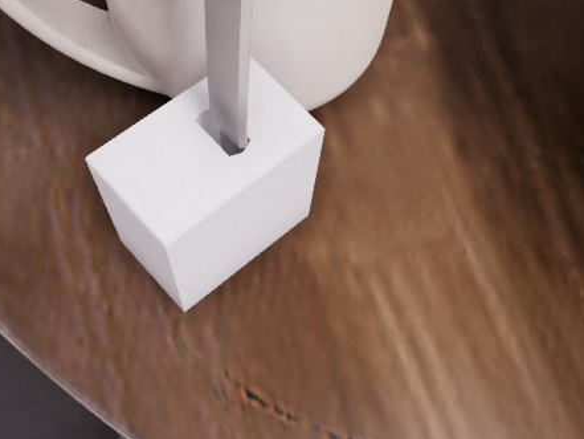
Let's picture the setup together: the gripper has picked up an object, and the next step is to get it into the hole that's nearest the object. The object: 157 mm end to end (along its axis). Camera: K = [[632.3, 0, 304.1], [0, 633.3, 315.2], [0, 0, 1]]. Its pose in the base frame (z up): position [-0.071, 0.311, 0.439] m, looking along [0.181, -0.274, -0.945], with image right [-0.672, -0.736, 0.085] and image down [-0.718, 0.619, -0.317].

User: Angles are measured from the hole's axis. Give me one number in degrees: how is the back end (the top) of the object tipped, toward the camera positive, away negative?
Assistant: -3°
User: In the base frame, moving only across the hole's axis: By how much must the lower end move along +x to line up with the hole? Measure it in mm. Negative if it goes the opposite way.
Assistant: 3
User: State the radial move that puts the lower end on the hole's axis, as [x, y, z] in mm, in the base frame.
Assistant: [2.7, -0.4, 0.0]
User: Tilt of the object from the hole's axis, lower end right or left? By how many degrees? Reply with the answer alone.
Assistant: left, 3 deg
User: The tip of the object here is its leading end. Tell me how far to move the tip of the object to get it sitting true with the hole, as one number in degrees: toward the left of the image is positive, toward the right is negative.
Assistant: -3°
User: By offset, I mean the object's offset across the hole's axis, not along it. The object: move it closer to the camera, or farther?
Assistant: Farther
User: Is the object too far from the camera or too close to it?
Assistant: Too close to the camera, by 2 mm.
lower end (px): [229, 133]
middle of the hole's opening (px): [223, 130]
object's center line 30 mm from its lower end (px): [232, 14]
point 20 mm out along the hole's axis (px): [219, 64]
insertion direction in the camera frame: [-0.08, 0.32, 0.94]
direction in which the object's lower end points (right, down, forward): [-0.12, 0.36, 0.92]
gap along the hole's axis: 3 mm
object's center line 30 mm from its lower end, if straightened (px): [224, 21]
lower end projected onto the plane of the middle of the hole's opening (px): [230, 140]
